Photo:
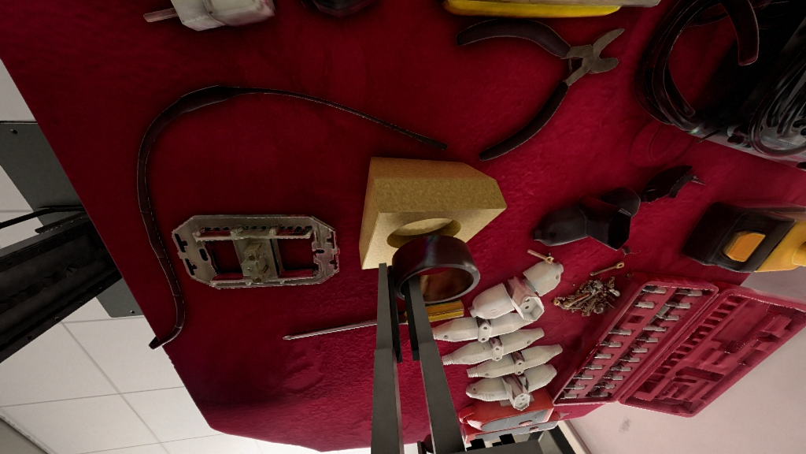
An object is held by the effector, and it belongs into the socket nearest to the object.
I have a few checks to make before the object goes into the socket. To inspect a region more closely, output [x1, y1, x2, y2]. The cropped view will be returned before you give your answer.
[340, 160, 490, 310]
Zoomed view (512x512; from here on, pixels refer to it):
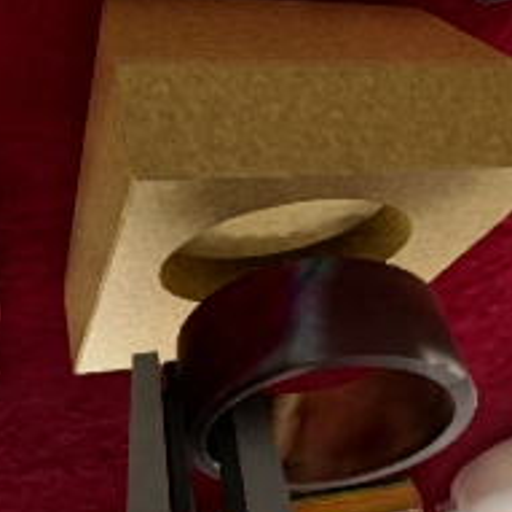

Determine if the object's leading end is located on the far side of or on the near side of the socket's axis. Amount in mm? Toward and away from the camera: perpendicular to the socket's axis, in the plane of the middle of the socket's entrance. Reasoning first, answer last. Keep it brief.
Leading end at [309, 338], socket at [286, 258]
Gap along the axis ≈ 16.7 mm
Pushed straight in, it lands at [287, 247]
Its miss has a component of 10.0 px to the near side
Scale that way ≈ 2.14 px/mm
Offset = 10.0 / 2.14 = 4.7 mm
So: near side, 4.7 mm

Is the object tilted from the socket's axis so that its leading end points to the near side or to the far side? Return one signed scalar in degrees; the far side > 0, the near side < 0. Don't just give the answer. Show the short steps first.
If it were straight, the object would be seen about 74° from end-on
It's seen about 57° from end-on
Its tail end leans 74 - 57 = 17° to the near side, so its leading end points to the far side
So: 17

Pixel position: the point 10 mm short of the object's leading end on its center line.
[322, 391]

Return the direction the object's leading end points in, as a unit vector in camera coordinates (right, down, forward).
[-0.12, -0.74, 0.66]
